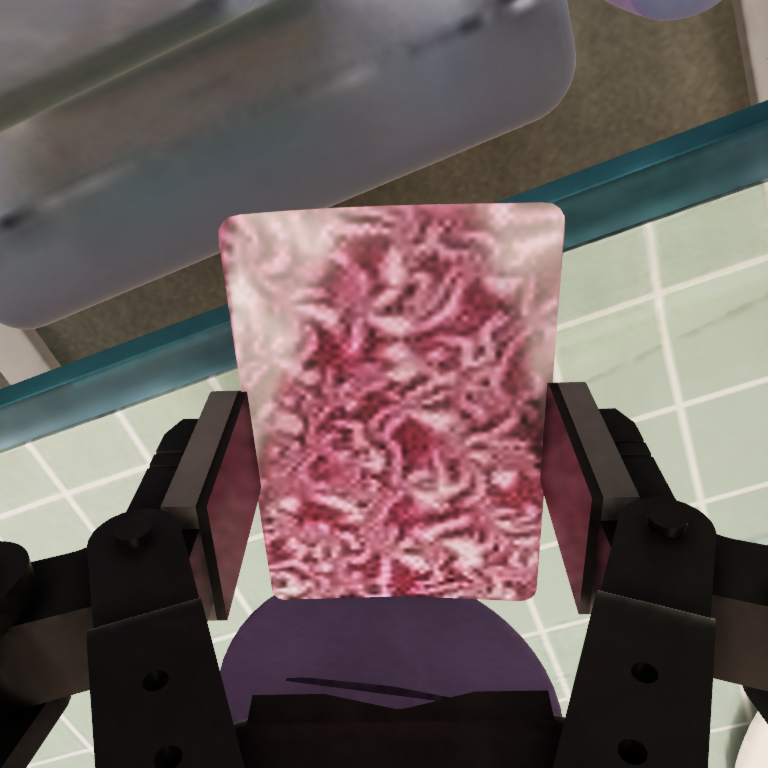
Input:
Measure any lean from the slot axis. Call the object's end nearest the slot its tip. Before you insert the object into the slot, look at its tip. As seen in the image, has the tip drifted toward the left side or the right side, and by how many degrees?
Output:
The right side, 11.3 degrees
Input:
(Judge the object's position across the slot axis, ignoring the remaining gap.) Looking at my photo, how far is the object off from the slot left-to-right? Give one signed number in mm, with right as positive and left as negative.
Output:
-2.9 mm
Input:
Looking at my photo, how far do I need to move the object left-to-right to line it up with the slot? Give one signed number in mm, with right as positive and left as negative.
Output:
+2.9 mm
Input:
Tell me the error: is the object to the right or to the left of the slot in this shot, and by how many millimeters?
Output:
To the left, 2.9 millimeters
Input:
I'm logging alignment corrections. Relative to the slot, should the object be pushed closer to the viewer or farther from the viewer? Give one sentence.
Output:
It should be pushed farther from the viewer.
